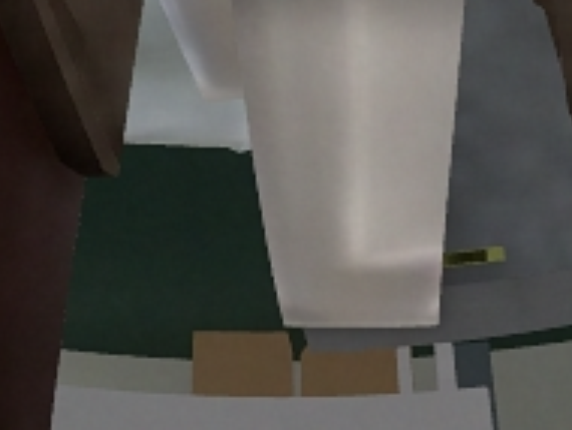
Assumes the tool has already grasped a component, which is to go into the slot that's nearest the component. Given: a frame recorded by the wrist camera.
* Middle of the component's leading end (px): [360, 325]
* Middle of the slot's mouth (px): [412, 263]
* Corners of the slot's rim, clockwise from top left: [335, 263], [486, 249], [487, 260], [336, 274]
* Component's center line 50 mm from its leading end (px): [346, 161]
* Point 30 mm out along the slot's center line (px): [419, 205]
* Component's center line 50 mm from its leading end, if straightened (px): [356, 234]
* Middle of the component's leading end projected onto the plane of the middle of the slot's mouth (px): [361, 328]
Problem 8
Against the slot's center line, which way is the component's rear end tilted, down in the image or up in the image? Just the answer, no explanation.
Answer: Up
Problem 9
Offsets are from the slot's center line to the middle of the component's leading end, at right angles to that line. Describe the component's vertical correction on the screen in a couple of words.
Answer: Move it up
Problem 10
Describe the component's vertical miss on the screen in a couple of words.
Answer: Too far down
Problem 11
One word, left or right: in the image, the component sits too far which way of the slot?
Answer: left
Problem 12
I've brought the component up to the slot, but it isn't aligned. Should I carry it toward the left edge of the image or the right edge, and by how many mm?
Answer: The right edge, 8.9 mm
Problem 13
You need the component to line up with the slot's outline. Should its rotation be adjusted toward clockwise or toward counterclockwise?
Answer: It should be adjusted toward counterclockwise.
